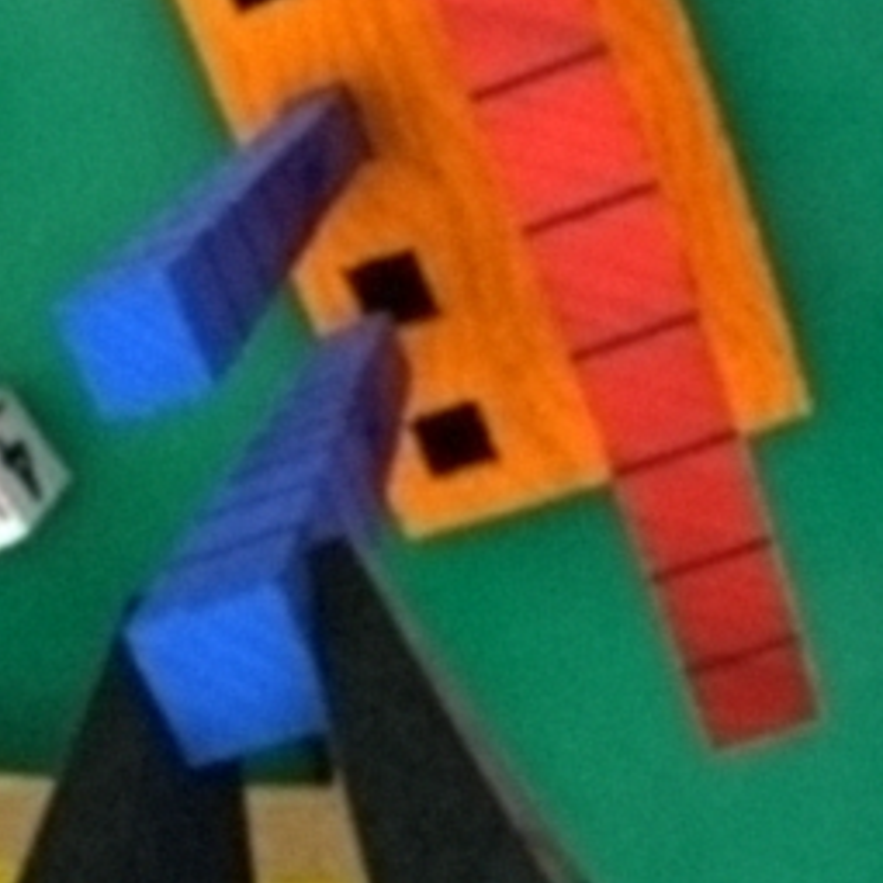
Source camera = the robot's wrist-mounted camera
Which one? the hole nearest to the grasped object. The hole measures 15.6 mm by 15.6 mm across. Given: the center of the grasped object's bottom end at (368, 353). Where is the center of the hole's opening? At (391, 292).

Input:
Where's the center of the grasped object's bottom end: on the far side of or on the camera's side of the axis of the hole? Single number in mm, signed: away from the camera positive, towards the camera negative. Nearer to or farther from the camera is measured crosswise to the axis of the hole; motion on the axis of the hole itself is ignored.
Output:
7.8
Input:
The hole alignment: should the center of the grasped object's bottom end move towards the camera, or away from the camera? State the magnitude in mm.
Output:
7.8 mm towards
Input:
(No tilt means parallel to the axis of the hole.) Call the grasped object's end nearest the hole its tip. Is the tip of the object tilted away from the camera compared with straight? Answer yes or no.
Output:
yes
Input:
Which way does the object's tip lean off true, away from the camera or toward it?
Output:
Away
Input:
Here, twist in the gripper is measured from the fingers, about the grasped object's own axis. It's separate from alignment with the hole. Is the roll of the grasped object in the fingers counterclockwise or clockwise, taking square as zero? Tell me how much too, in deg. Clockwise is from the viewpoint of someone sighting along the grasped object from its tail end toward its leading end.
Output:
1° counterclockwise
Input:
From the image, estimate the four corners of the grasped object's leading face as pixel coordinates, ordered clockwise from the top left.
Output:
(321, 333), (387, 308), (414, 373), (348, 398)
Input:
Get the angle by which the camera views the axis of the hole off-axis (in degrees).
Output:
21
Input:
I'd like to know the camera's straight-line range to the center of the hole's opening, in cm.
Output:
24.3 cm
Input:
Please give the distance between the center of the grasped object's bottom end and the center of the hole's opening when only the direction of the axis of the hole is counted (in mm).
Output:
15.5
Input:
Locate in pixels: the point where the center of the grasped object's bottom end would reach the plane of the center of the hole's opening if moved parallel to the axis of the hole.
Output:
(378, 325)
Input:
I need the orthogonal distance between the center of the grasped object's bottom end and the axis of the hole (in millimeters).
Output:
7.8
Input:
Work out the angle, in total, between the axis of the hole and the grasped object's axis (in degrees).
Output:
12
